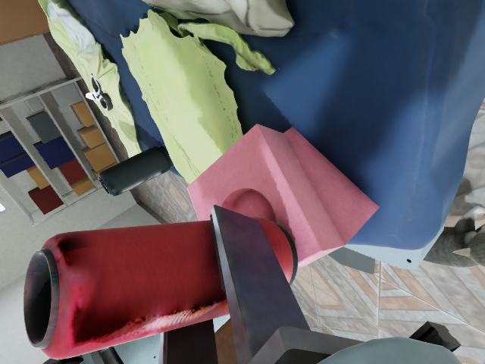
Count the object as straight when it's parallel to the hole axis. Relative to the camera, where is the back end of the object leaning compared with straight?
Away from the camera
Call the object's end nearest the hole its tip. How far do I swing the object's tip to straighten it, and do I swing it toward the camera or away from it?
2°, away from the camera
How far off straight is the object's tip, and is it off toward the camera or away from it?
2°, toward the camera
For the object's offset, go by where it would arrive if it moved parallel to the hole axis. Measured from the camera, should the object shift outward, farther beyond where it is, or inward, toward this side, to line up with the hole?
Outward
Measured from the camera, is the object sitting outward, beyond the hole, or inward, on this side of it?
Inward
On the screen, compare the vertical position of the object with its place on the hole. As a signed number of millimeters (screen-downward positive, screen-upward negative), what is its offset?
+24.7 mm
